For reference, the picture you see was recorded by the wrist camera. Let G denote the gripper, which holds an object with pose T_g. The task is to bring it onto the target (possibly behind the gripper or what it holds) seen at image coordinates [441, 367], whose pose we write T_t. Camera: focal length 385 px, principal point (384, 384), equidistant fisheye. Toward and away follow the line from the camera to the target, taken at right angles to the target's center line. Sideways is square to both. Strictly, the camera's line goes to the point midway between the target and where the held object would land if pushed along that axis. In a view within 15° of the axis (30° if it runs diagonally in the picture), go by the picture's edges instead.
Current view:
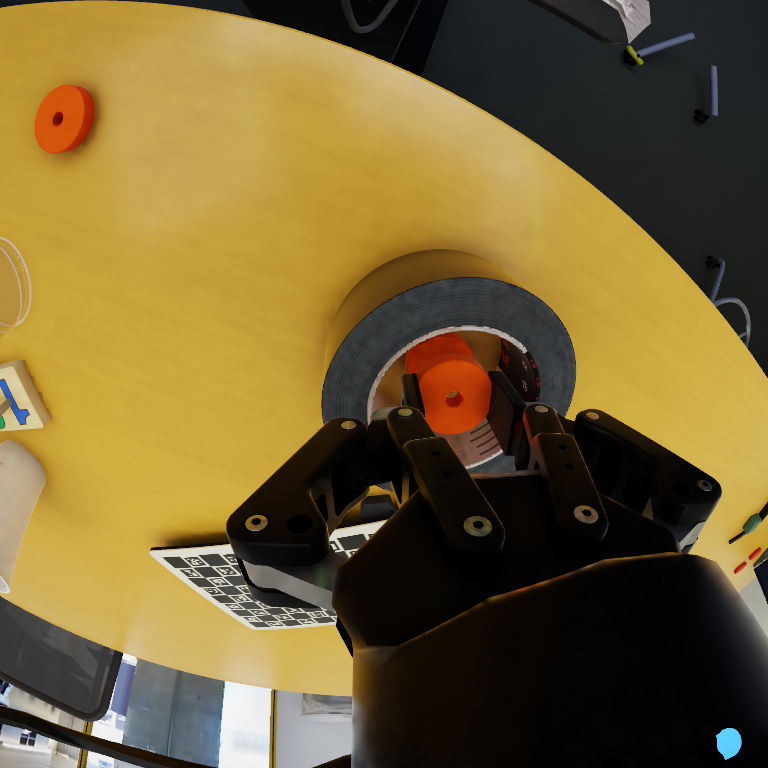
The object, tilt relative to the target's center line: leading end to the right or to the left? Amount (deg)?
0°
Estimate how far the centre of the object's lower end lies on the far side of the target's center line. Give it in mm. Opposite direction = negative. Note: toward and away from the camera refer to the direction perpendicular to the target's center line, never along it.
-5
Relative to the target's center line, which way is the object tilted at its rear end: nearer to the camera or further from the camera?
nearer
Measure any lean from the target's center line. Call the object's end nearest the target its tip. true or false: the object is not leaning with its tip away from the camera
false
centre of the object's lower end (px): (450, 389)
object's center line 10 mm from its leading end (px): (454, 399)
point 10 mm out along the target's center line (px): (445, 377)
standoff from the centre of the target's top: 28 mm
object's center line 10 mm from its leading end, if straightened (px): (455, 402)
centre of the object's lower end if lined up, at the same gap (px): (454, 398)
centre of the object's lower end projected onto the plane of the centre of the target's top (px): (437, 360)
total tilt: 9°
